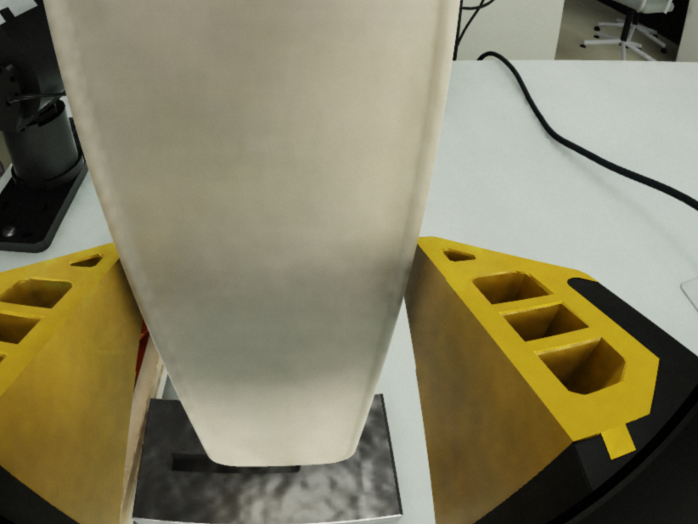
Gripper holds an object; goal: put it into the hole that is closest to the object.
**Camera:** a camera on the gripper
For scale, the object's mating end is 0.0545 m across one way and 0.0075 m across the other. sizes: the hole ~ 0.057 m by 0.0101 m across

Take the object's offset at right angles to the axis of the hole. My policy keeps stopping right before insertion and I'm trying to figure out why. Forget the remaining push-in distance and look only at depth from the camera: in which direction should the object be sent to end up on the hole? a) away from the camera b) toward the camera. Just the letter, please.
a
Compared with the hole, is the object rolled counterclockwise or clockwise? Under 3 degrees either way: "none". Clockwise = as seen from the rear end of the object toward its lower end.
none
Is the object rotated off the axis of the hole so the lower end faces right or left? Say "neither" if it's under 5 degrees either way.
neither
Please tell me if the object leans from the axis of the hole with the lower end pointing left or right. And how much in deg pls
Right, 0.8 degrees
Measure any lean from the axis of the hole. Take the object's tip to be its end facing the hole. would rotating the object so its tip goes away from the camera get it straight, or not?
no
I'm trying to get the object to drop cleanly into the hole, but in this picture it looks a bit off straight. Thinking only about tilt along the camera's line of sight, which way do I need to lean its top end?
Away from the camera
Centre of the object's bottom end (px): (281, 458)
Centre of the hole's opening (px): (232, 462)
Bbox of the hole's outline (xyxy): [165, 450, 301, 472]
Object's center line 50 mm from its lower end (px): (278, 413)
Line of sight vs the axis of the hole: 20.7 degrees
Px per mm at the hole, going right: 2.4
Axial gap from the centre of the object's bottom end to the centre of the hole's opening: 16.6 mm
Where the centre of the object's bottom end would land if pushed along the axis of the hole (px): (282, 471)
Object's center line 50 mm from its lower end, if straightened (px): (278, 405)
